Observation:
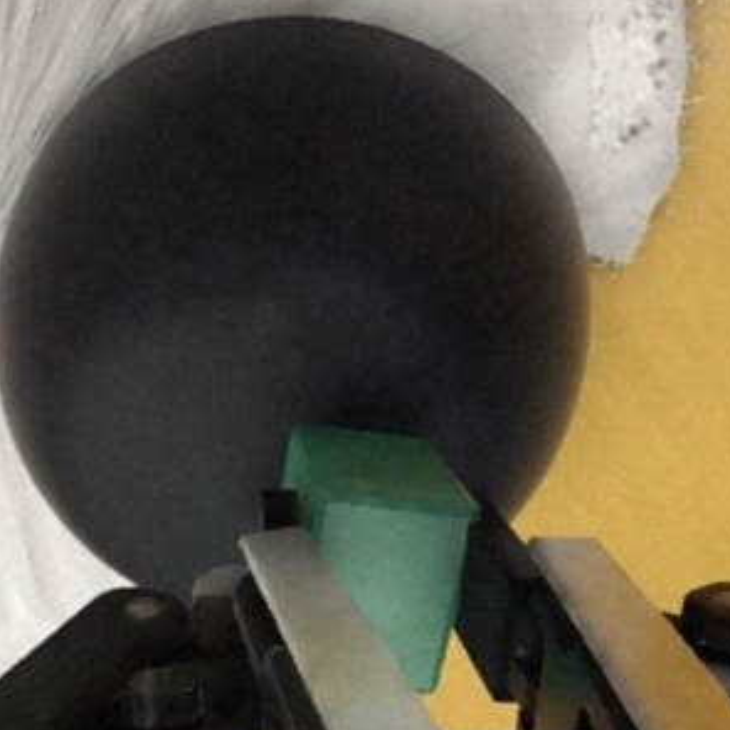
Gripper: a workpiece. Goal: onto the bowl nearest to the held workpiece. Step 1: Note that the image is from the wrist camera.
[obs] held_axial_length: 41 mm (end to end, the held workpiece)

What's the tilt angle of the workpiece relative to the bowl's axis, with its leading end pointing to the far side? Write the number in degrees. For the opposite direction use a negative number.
18

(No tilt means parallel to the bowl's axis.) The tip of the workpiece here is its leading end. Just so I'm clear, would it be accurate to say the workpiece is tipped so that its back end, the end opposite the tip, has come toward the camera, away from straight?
Yes

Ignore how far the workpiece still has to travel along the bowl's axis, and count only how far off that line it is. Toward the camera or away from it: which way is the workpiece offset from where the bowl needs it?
Toward

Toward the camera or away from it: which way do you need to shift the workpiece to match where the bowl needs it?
Away

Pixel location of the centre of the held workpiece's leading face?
(343, 511)

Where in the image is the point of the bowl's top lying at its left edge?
(68, 464)

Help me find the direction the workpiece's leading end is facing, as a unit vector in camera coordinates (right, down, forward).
[0.01, -0.34, 0.94]

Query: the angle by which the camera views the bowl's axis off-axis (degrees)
37

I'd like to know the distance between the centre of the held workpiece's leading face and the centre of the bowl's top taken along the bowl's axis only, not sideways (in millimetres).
12.7

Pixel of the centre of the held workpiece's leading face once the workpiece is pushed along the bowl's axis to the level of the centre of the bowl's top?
(344, 476)

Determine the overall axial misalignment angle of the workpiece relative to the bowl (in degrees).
19
